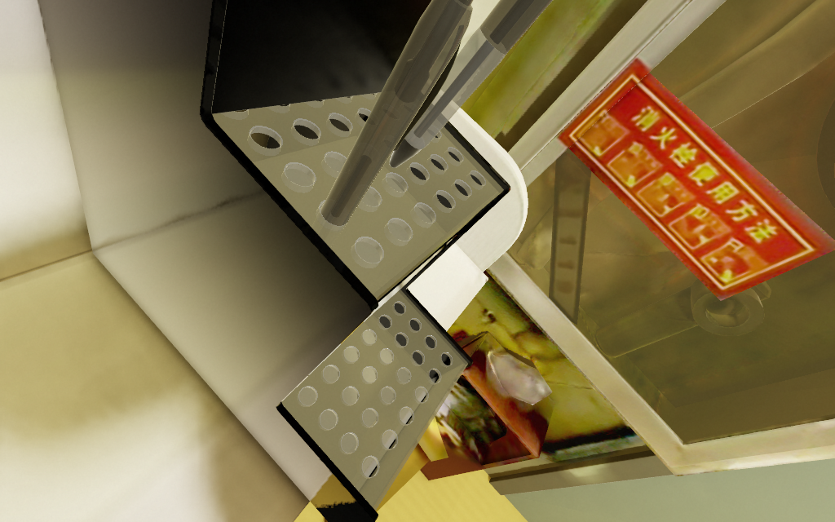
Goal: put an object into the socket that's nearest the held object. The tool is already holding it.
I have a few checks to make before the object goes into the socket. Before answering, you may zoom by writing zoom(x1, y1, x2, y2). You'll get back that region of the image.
zoom(300, 80, 450, 230)
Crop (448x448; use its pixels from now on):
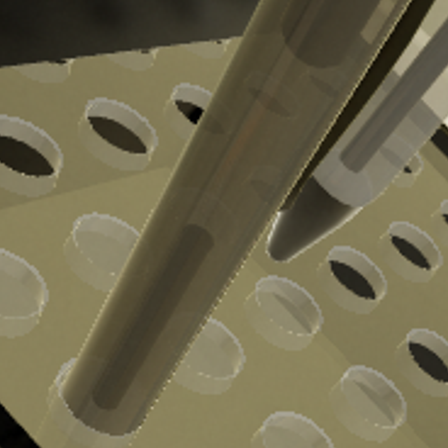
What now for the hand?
Tilt the object's rear end 5.1° left and 2.3° farther from the camera, pivoting on its bottom. Move the object 1.3 mm left and 3.8 mm closer to the camera. Then push it straight in.
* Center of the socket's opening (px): (206, 345)
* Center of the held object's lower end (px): (275, 255)
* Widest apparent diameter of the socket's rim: 80 px
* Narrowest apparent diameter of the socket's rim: 49 px
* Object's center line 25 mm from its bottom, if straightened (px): (375, 98)
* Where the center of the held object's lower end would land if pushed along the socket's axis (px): (223, 336)
